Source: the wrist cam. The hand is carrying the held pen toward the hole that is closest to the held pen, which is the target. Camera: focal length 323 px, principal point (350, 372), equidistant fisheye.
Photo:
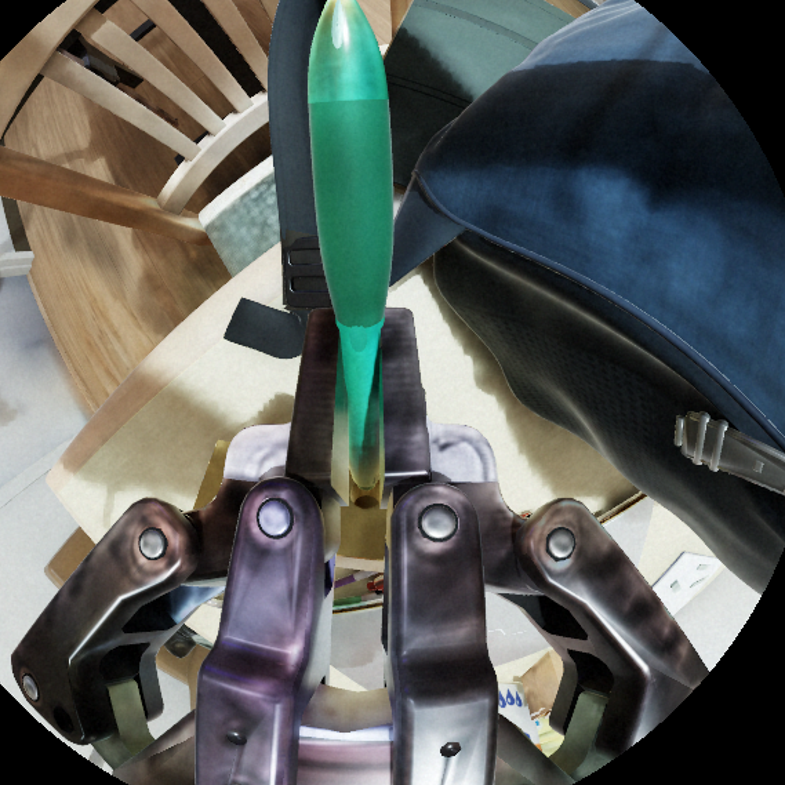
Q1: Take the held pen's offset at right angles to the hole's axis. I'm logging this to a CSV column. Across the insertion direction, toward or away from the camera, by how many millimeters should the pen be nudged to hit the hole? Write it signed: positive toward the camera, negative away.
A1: 3.7
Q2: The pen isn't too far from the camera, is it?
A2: Yes, it is.
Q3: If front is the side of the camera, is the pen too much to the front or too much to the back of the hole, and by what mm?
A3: Too much to the back, 3.7 mm.
